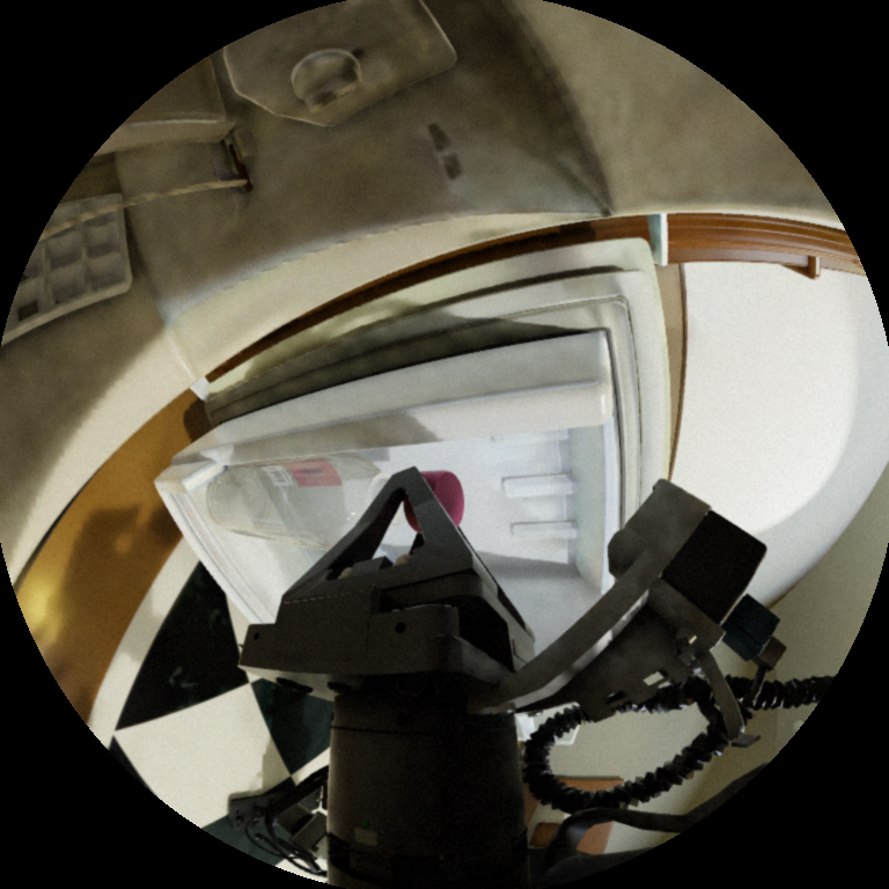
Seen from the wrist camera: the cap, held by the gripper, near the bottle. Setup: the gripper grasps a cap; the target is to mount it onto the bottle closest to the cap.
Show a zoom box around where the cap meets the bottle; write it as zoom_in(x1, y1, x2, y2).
zoom_in(340, 430, 470, 560)
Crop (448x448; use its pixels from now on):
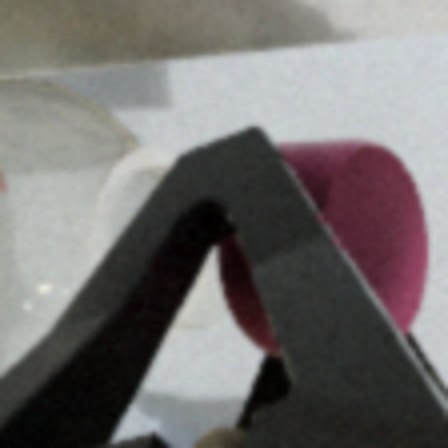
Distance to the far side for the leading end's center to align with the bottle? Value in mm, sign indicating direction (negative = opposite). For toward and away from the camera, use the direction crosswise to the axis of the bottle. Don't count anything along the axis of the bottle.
2.0
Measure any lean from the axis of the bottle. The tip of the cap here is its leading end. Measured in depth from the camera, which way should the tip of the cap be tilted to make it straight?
Toward the camera
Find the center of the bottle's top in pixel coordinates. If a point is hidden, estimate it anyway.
(201, 247)
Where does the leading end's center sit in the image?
(282, 250)
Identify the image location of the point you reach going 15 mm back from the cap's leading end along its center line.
(372, 248)
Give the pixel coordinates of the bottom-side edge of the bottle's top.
(203, 330)
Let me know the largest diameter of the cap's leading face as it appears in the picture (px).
213 px
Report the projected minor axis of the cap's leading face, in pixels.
126 px
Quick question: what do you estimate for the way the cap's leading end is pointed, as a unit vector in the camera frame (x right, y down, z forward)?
[-0.85, 0.11, 0.51]
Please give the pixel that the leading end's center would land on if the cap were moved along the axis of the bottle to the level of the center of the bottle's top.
(194, 250)
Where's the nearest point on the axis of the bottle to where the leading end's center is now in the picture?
(289, 247)
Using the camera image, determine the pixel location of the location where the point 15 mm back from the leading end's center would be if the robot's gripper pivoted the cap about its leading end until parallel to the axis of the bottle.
(378, 248)
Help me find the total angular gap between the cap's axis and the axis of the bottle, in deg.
6°
